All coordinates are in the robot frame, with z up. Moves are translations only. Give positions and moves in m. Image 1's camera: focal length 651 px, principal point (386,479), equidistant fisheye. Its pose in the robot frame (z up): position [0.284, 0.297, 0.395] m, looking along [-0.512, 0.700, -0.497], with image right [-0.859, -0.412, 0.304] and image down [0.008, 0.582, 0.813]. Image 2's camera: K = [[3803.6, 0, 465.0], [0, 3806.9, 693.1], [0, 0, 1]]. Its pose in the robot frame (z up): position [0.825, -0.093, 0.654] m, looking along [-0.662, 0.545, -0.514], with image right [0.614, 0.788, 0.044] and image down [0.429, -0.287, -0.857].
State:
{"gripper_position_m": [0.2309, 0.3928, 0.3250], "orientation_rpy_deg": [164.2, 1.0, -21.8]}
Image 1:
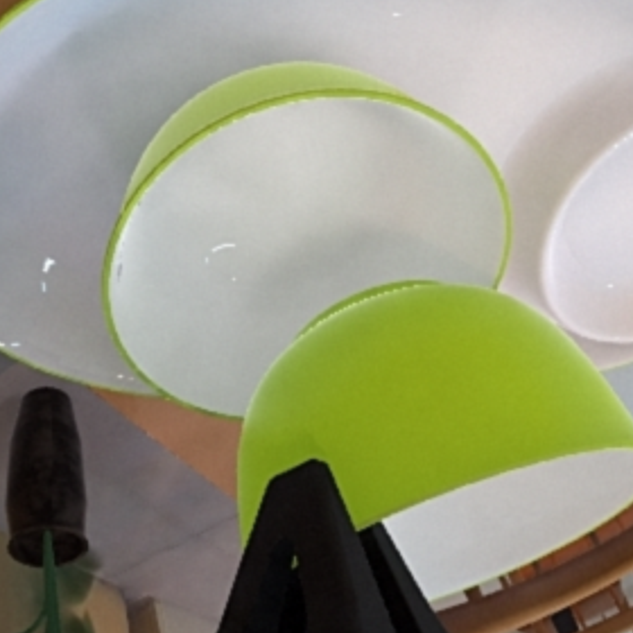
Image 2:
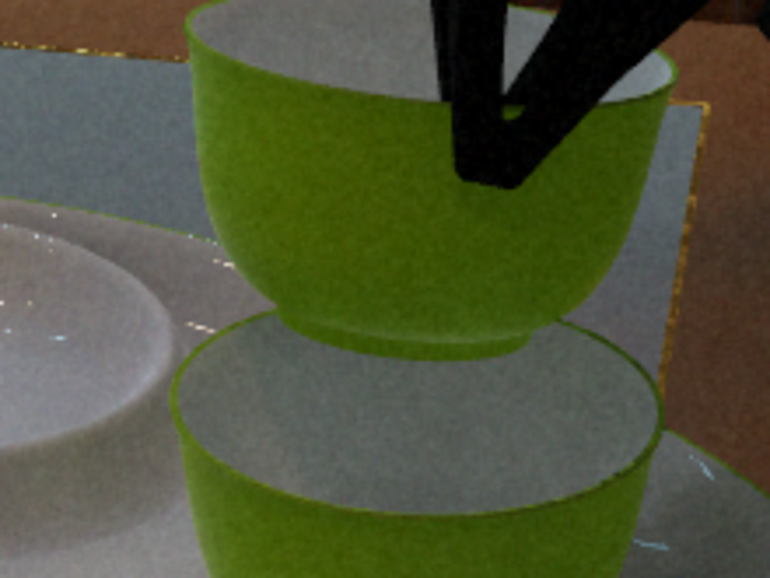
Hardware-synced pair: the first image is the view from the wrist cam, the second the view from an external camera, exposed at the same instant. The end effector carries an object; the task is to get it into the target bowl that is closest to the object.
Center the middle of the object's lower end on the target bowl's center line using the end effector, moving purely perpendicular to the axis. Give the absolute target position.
[0.2563, 0.3776, 0.3250]
